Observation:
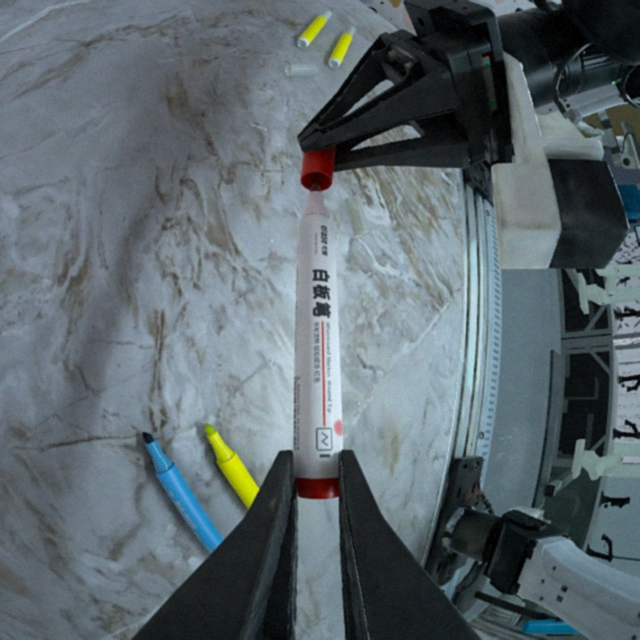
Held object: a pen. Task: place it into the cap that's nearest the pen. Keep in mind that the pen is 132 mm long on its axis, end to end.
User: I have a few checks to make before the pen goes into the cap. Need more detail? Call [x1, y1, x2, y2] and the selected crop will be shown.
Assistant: [270, 150, 370, 250]
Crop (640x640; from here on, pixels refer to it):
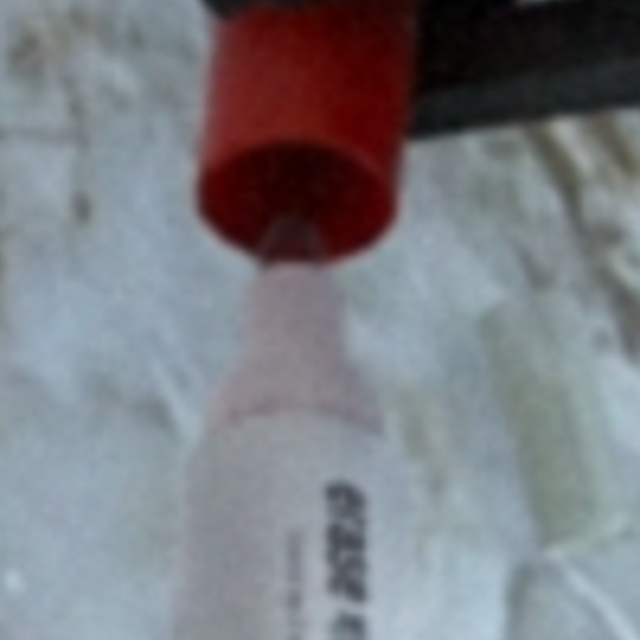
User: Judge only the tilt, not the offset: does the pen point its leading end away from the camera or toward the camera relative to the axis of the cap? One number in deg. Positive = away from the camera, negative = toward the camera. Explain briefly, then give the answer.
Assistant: If it were straight, the pen would be seen about 49° from end-on
It's seen about 42° from end-on
Its tail end leans 49 - 42 = 7° toward the camera, so its leading end points away from the camera
So: 7
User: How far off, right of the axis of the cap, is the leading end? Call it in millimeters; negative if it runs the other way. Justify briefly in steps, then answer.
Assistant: Leading end at (291, 225), cap at (296, 202)
Gap along the axis ≈ 2.8 mm
Pushed straight in, it lands at (294, 198)
Its miss has a component of 2.4 px left
Scale that way ≈ 13.2 px/mm
Offset = 2.4 / 13.2 = 0.2 mm
So: -0.2
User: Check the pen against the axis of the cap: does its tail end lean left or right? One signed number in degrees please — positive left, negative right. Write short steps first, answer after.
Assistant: Leading end at (291, 225)
30 mm back along its center line: (293, 527)
If it were straight, that would be at (262, 555)
The difference has a component of 28.3 px right
At about 14.96 px/mm, that's 28.3 / 14.96 = 1.9 mm
Its tail end leans asin(1.9 / 30) = 4° that way, so its leading end points left
So: -4
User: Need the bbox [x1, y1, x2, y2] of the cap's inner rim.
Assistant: [208, 143, 384, 258]
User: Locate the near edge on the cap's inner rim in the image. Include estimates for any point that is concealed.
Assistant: (301, 143)
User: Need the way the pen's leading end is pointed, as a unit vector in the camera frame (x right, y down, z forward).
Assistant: [-0.01, -0.92, 0.39]
